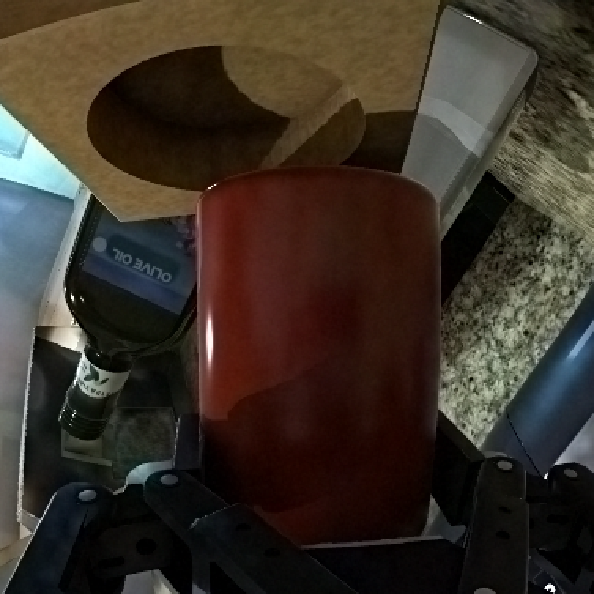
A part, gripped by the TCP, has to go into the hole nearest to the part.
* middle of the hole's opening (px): [226, 134]
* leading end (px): [316, 193]
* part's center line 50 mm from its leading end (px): [319, 359]
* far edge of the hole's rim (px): [238, 192]
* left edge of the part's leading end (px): [202, 196]
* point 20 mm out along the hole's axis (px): [226, 200]
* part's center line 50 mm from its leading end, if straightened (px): [324, 358]
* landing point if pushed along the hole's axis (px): [315, 172]

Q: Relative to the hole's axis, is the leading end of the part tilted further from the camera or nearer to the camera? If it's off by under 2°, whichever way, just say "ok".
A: nearer

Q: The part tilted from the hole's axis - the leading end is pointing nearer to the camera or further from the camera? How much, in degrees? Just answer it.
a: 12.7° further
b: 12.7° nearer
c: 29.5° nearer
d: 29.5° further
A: b

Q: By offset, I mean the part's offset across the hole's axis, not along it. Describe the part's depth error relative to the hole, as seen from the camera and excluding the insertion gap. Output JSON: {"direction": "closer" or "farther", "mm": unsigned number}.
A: {"direction": "farther", "mm": 23.5}

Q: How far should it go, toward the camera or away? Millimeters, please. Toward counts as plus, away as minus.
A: +23.5 mm
